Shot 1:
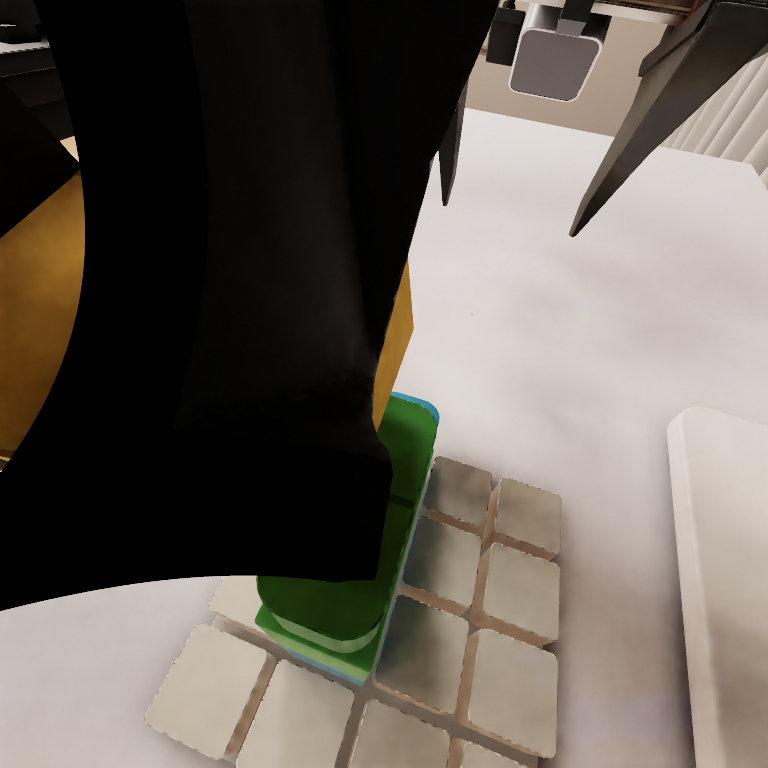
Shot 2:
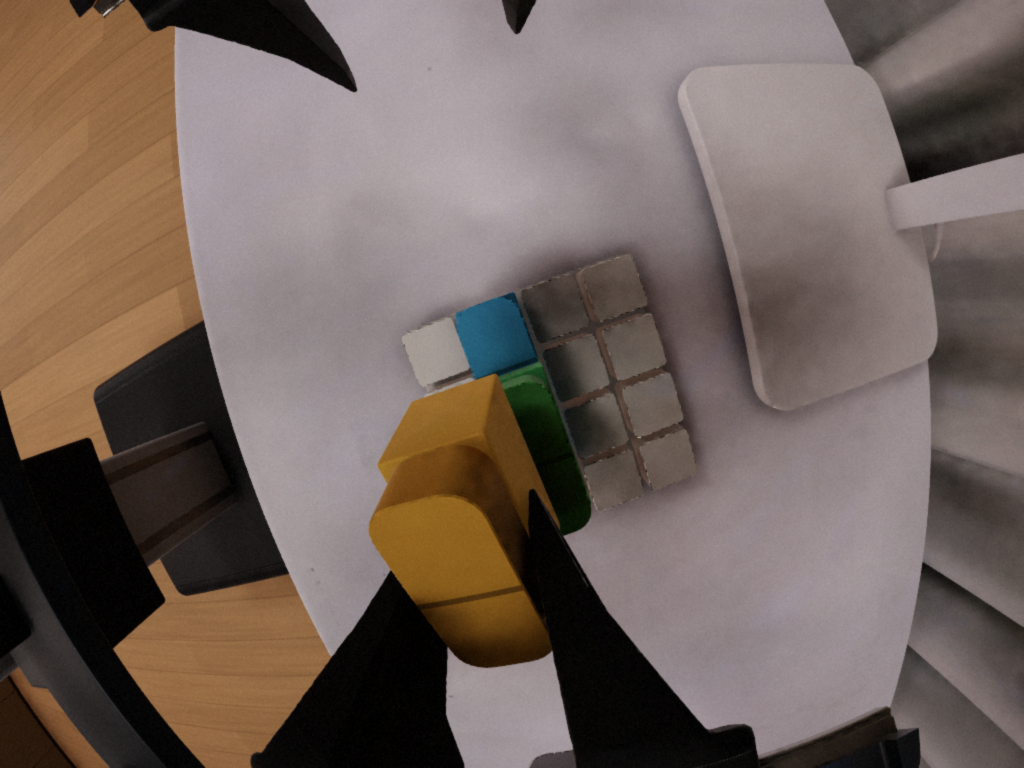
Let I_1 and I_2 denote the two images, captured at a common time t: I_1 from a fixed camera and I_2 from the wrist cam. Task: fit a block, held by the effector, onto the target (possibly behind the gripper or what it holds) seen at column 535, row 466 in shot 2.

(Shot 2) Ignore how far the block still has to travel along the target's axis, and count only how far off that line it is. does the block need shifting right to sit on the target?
yes

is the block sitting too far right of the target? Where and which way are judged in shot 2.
no

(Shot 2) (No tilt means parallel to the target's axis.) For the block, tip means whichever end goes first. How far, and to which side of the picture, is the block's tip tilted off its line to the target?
2° to the right

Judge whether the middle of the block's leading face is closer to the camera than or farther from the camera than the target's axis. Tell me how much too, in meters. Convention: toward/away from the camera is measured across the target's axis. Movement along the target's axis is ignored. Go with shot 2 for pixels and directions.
Closer, 0.003 m

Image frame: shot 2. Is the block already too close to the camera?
Yes

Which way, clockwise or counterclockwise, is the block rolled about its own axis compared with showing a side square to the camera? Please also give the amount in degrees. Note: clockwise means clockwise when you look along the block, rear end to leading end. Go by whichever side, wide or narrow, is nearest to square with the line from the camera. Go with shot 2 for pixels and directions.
Counterclockwise, 30°

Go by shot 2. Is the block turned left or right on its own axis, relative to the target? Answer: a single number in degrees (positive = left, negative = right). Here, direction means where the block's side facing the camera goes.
0

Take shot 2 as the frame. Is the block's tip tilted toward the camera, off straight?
Yes.
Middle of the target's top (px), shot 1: (360, 486)
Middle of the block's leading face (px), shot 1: (318, 416)
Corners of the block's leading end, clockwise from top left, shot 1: (314, 309), (414, 326), (325, 577), (197, 529)
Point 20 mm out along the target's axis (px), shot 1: (362, 441)
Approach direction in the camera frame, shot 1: [-0.07, 0.65, 0.75]
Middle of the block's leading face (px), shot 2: (489, 468)
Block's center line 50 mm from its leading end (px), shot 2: (470, 577)
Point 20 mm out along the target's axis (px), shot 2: (538, 486)
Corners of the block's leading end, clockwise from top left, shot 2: (410, 401), (496, 372), (560, 525), (484, 544)
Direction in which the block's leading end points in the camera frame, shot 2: [0.05, -0.38, 0.92]
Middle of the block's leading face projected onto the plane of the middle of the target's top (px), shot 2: (491, 458)
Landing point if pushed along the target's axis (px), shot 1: (321, 441)

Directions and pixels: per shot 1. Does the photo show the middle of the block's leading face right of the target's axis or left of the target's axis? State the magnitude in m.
Left, 0.009 m

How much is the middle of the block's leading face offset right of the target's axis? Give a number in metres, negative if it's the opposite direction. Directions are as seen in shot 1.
-0.009
